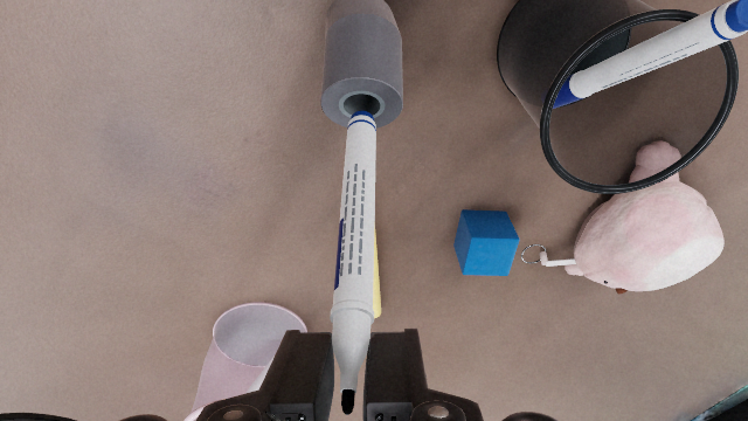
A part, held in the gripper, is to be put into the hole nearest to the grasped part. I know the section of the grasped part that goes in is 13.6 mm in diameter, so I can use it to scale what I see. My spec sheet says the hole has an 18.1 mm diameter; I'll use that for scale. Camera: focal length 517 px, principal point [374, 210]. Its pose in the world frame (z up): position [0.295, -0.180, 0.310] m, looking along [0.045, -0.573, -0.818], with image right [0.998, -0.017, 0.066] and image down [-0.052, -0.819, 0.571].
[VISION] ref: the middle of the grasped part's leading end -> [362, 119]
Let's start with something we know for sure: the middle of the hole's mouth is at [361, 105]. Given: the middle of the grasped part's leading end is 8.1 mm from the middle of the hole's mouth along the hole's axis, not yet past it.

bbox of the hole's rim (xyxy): [343, 93, 380, 117]
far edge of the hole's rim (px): [361, 117]
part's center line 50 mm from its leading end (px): [358, 195]
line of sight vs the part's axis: 38.2°
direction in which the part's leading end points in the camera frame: [0.02, -0.74, 0.67]
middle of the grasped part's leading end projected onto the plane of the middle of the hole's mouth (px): [362, 106]
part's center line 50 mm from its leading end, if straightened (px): [359, 213]
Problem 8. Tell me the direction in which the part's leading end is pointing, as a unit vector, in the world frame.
[0.09, 0.23, -0.97]
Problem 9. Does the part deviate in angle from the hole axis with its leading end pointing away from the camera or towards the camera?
away
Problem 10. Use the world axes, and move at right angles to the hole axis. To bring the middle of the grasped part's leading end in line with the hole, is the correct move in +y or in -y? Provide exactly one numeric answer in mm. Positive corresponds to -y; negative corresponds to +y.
0
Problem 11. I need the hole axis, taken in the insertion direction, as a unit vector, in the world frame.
[0.08, 0.47, -0.88]
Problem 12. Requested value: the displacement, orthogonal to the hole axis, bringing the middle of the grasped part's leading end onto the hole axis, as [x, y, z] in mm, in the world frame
[-0.4, 0.2, 0.1]
